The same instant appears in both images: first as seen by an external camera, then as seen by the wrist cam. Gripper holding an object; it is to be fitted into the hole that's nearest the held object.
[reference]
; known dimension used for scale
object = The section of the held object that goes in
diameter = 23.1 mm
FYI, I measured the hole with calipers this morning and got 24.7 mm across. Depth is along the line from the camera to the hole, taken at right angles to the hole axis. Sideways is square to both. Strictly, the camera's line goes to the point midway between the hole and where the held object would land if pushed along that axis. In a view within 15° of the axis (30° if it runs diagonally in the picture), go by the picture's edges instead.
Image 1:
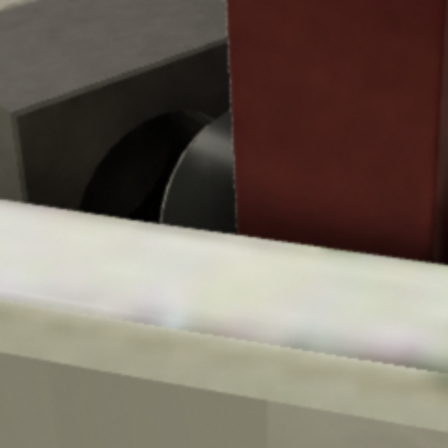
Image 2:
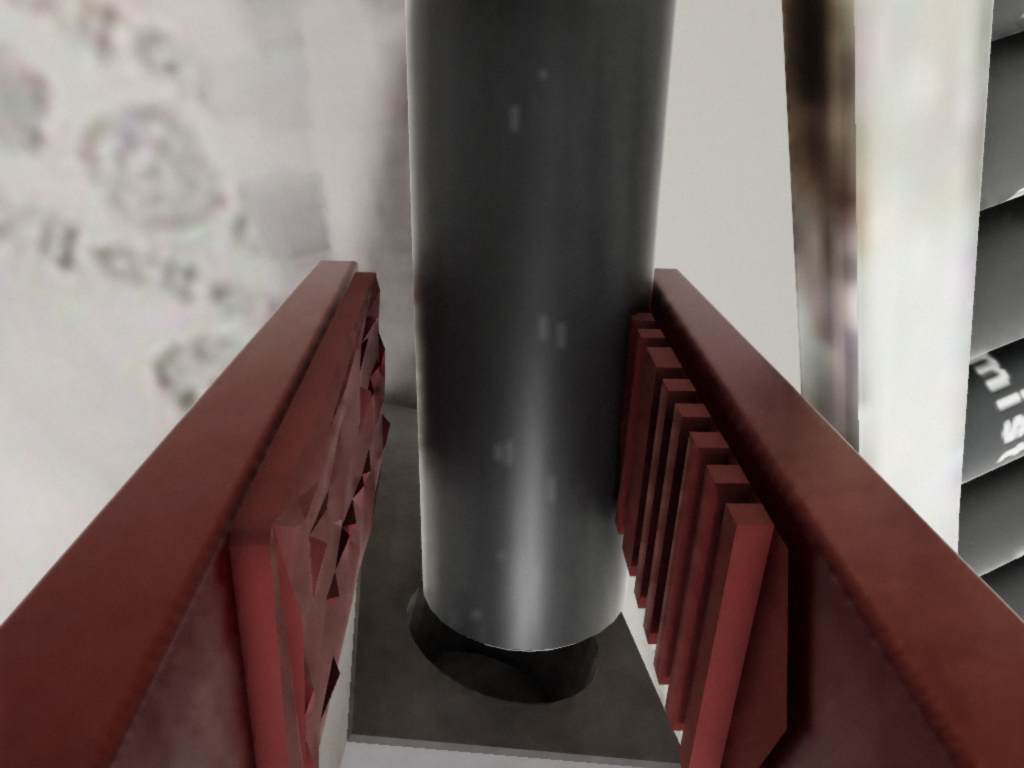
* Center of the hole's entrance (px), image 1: (161, 200)
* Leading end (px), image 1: (212, 194)
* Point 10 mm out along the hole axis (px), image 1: (211, 234)
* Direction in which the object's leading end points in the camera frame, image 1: [-0.87, -0.32, 0.37]
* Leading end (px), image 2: (525, 591)
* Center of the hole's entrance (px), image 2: (504, 628)
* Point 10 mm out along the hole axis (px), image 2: (526, 562)
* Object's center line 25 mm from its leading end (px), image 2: (531, 389)
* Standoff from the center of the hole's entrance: 9.4 mm
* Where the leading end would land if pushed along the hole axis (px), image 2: (503, 657)
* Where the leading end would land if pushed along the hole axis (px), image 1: (165, 163)

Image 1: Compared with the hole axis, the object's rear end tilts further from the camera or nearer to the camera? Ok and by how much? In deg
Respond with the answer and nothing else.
10° further

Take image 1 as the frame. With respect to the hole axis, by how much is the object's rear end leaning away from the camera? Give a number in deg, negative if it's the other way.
10
